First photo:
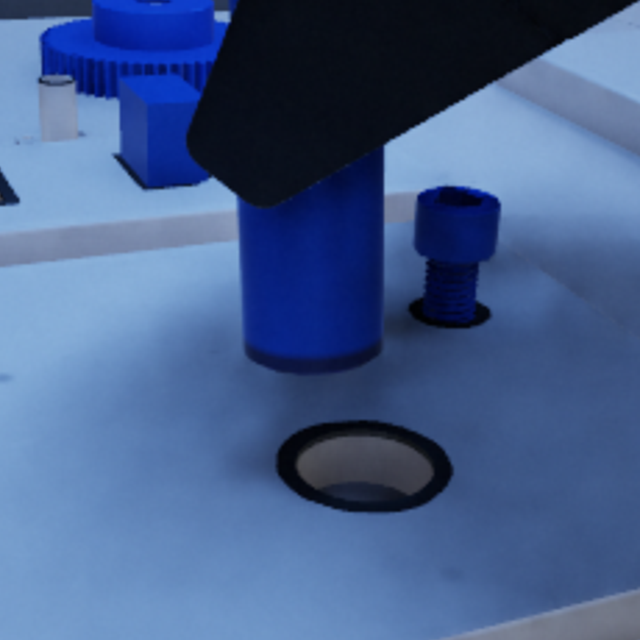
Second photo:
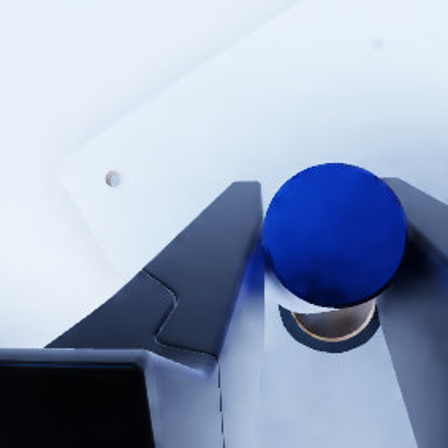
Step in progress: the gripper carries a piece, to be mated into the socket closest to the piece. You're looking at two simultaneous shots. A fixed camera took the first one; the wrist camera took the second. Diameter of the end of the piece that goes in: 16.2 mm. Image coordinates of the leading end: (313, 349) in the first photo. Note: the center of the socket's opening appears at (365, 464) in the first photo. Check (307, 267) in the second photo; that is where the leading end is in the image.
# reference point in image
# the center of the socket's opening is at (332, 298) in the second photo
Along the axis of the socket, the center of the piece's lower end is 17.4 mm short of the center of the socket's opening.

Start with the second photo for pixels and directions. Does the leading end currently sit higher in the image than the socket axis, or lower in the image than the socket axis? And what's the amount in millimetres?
6 mm higher
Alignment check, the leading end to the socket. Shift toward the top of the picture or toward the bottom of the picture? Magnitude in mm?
6 mm down
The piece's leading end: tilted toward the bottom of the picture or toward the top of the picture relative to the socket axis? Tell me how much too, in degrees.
4° down
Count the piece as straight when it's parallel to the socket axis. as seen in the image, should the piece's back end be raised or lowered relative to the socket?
it should be lowered.
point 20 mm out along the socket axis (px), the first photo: (374, 317)
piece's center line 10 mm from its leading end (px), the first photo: (311, 266)
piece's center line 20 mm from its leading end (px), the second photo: (315, 257)
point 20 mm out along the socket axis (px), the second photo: (336, 303)
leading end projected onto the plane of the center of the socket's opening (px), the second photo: (307, 267)
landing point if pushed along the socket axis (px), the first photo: (308, 478)
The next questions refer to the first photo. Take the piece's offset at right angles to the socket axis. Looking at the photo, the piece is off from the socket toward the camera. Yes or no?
Yes
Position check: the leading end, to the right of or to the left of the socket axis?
left
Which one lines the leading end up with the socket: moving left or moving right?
right
